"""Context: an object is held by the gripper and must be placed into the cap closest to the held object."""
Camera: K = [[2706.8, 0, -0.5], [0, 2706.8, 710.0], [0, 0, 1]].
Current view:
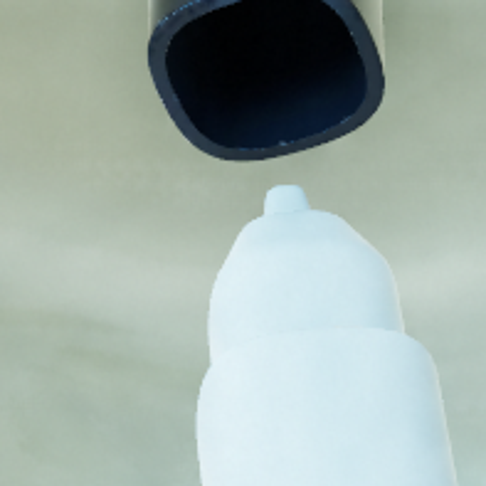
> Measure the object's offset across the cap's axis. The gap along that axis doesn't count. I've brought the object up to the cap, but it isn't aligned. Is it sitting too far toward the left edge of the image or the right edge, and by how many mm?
The right edge, 1.2 mm

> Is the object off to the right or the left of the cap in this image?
The right

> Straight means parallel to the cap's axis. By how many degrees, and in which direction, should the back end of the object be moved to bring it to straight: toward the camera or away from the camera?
2°, away from the camera

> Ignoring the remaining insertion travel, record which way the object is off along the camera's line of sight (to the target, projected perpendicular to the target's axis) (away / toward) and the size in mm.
Away, 8.2 mm

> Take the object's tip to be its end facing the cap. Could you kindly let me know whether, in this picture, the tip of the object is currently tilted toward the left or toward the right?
The tip is tilted toward the left.

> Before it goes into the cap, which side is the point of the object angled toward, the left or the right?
It's angled toward the left.
